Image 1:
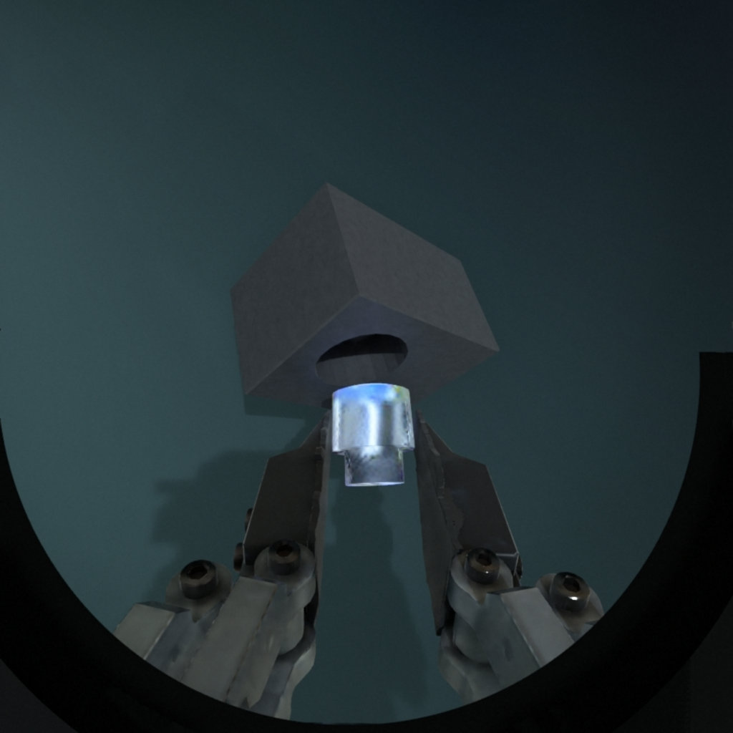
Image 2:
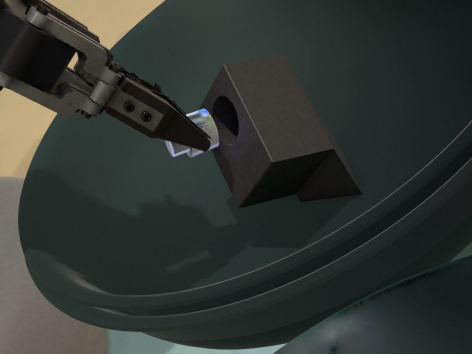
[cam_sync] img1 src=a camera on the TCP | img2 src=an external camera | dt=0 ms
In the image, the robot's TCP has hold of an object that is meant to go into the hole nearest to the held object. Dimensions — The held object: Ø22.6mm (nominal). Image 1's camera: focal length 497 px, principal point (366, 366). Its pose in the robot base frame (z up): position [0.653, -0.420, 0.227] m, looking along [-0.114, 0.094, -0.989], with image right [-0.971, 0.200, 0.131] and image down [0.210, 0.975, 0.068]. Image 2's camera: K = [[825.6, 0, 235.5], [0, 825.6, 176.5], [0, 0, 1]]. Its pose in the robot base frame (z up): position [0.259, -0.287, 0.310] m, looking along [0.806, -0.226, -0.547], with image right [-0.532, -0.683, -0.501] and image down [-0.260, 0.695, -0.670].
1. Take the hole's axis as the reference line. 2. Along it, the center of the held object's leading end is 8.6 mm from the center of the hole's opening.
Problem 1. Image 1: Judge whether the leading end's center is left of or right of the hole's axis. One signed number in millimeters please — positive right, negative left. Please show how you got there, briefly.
Leading end at (370, 390), hole at (361, 361)
Gap along the axis ≈ 8.6 mm
Pushed straight in, it lands at (363, 365)
Its miss has a component of 0.7 px right
Scale that way ≈ 3.43 px/mm
Offset = 0.7 / 3.43 = 0.2 mm
=> +0.2

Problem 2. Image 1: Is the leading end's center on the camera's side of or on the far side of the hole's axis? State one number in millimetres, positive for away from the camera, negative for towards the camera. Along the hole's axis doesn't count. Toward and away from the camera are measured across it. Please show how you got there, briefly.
Image 1: leading end at (370, 390), hole at (361, 361)
Image 2: leading end at (212, 126), hole at (225, 120)
Let g be the gap along the axis, d the offset away from image 1's camera, and s the offset to the right in image 1
s ≈ 0.2 mm
In image 1 it looks 8.6 mm out along the axis: 0.87 g + 0.49 d = 8.6
In image 2 it looks 2.2 mm across the axis (down is positive): 0.98 d + 0.18 s = 2.2
Solving: g = 8.6 mm, d = 2.2 mm
=> +2.2

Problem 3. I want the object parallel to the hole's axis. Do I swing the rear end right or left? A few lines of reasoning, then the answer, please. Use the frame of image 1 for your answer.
Leading end at (370, 390)
20 mm back along its center line: (374, 461)
If it were straight, that would be at (388, 455)
The difference has a component of 15.9 px left
At about 3.7 px/mm, that's 15.9 / 3.7 = 4.3 mm
Its rear end leans asin(4.3 / 20) = 12° that way, so its leading end points right
=> right

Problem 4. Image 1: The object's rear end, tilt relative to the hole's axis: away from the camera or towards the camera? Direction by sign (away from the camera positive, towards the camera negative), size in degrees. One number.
+12
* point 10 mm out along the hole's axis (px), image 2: (209, 123)
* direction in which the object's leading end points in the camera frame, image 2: [0.90, -0.35, 0.25]
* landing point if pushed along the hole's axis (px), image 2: (225, 124)

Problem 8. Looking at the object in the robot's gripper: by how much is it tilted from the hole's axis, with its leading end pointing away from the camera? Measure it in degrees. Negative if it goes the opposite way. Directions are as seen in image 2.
-15

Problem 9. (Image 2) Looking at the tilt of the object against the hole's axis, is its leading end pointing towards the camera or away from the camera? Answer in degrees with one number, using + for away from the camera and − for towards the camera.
-15
